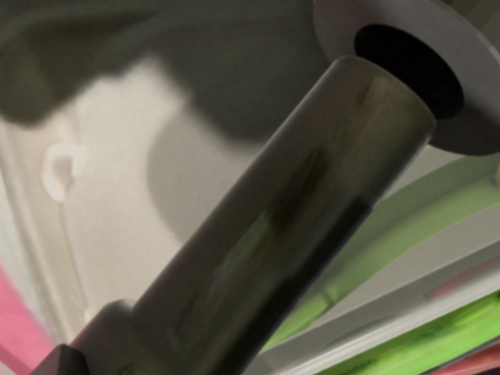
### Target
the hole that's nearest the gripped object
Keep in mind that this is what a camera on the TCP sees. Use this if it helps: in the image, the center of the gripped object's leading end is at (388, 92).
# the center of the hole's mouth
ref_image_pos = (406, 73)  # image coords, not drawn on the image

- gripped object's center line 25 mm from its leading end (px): (295, 206)
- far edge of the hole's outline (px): (386, 95)
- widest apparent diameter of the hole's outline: 130 px
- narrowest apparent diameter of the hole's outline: 65 px
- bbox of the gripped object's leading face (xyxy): [339, 52, 439, 130]
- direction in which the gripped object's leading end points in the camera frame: [0.63, -0.78, -0.02]
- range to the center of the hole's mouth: 10.3 cm
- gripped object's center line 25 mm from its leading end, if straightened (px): (293, 200)
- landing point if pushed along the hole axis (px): (404, 73)
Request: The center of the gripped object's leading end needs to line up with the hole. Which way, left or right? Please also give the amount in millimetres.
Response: 0.2 mm right
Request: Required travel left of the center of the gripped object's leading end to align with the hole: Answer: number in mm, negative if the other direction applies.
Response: -0.2
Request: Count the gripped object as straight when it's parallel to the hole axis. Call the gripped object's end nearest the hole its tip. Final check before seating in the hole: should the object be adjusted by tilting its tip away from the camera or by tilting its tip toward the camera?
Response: It should be adjusted by tilting its tip 11° away from the camera.
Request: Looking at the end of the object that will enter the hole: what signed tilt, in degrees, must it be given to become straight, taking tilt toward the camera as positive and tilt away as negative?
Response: -11°
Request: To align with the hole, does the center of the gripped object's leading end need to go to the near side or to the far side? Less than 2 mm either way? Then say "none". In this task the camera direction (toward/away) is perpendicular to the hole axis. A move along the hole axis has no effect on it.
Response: none
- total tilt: 11 degrees
